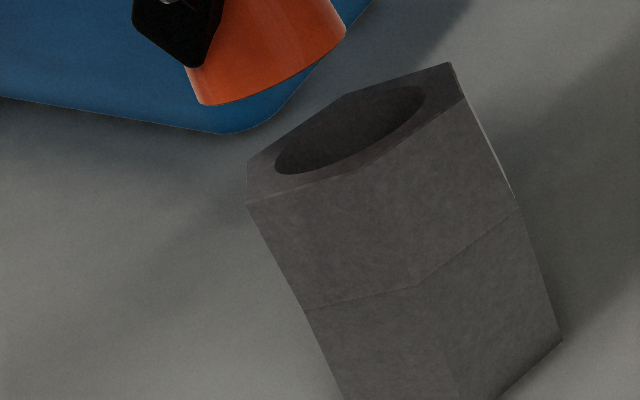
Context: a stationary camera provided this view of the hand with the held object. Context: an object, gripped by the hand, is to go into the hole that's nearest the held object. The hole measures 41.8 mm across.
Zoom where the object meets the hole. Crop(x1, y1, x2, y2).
crop(130, 0, 470, 340)
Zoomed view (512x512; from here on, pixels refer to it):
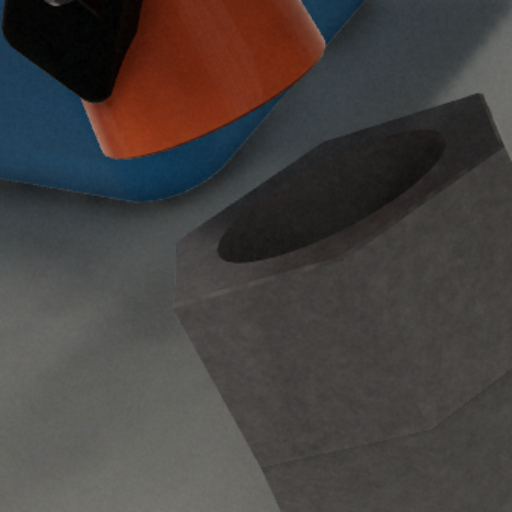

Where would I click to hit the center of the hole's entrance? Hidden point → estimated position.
(331, 194)

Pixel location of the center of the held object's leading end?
(214, 97)

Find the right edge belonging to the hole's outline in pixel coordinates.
(444, 135)

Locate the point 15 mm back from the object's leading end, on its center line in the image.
(173, 17)

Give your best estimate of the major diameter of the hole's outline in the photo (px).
255 px

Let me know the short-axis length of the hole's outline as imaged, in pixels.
70 px

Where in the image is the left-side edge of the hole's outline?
(217, 254)

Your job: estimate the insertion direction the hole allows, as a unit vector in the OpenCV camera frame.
[0.45, 0.84, 0.30]

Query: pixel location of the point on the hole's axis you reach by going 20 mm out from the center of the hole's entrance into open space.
(275, 88)

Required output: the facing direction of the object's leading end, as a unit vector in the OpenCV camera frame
[0.43, 0.84, 0.32]

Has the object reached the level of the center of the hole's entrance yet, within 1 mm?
No

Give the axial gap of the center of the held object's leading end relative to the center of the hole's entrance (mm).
20.8 mm

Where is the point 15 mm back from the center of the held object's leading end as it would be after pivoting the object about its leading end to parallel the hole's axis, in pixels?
(172, 18)

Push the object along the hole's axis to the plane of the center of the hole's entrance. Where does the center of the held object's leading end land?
(270, 204)

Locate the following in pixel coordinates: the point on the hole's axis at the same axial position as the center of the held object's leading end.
(273, 84)

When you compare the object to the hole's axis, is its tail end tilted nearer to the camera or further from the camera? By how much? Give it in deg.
Nearer, 1°

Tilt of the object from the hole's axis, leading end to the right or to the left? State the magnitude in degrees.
Left, 1°

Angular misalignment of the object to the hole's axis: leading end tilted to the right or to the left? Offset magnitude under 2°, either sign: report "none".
none

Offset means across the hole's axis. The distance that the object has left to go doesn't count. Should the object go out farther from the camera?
No

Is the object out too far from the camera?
Yes
